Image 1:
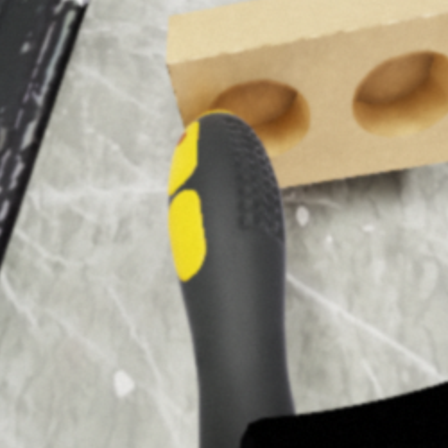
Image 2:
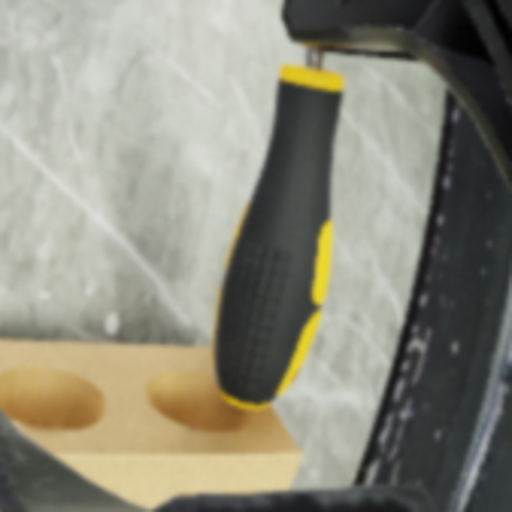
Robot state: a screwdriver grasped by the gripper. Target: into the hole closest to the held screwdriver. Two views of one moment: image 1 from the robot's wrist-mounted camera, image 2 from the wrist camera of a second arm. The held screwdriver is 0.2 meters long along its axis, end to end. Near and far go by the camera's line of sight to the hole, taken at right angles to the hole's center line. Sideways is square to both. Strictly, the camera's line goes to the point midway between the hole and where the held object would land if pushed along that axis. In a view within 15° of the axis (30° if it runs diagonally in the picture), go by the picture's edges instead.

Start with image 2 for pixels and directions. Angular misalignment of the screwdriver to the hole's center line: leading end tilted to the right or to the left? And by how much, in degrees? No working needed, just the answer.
Right, 1°
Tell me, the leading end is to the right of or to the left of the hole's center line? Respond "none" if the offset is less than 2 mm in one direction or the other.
Right
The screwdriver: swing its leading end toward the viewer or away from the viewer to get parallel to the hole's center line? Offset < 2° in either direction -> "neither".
neither
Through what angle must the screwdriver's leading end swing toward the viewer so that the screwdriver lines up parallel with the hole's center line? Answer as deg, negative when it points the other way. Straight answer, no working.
-1
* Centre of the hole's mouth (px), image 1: x=258, y=122
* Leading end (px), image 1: x=216, y=128
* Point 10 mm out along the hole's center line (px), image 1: x=261, y=140
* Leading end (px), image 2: x=244, y=397
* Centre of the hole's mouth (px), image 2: x=200, y=400
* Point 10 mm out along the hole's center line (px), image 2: x=208, y=372
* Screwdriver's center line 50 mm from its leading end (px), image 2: x=282, y=246
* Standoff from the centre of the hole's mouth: 3 mm
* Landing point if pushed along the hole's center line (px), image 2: x=242, y=405
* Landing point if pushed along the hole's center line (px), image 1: x=216, y=123
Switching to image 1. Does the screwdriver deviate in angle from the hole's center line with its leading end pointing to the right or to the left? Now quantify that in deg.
0°
